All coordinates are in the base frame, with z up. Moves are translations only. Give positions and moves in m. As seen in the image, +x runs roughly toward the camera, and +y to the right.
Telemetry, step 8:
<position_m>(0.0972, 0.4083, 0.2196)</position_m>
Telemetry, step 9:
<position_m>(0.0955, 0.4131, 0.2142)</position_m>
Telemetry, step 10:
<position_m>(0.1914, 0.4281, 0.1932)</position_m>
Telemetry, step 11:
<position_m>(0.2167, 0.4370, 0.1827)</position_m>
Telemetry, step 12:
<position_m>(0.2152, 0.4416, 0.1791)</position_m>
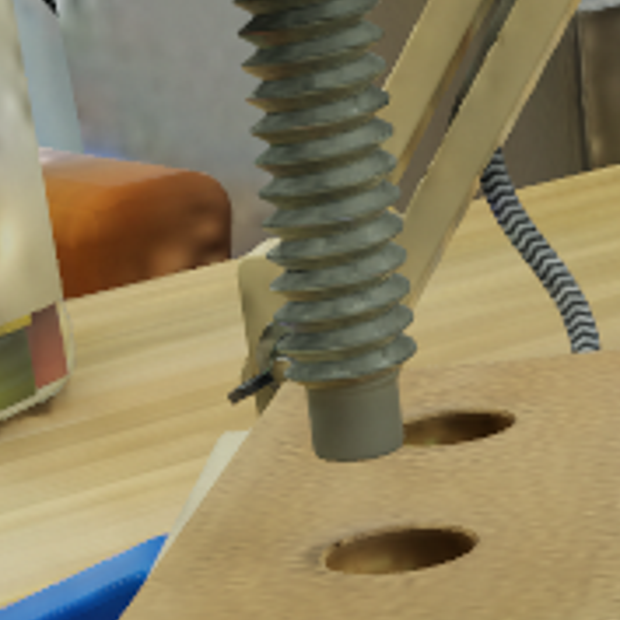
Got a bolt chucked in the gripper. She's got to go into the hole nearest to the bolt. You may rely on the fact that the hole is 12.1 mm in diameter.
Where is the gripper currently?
(0.2152, 0.4416, 0.1791)
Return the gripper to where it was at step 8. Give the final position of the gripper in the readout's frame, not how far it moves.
(0.0972, 0.4083, 0.2196)
